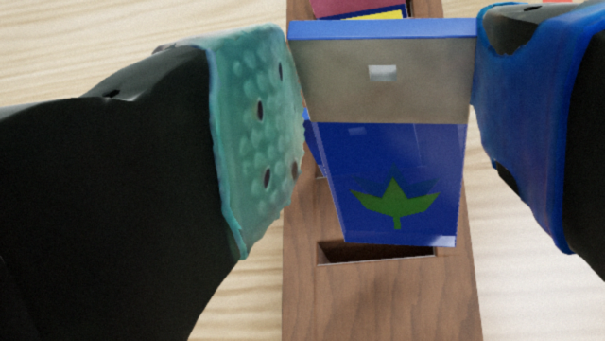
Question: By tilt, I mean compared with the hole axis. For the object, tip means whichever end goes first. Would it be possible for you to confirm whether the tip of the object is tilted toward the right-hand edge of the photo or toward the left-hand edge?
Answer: It is tilted toward the left-hand edge.

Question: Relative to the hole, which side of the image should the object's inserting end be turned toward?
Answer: Right

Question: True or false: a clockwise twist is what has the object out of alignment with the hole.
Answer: True

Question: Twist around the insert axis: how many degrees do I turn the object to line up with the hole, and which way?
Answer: 6°, counterclockwise

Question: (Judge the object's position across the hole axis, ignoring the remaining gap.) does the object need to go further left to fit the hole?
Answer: yes

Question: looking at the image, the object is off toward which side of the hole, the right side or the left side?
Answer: the right side

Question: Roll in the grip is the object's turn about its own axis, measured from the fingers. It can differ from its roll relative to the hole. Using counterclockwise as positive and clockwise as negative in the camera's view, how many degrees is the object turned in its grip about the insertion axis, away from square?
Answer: -7°

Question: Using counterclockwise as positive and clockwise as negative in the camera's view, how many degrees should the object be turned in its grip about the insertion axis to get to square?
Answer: +7°
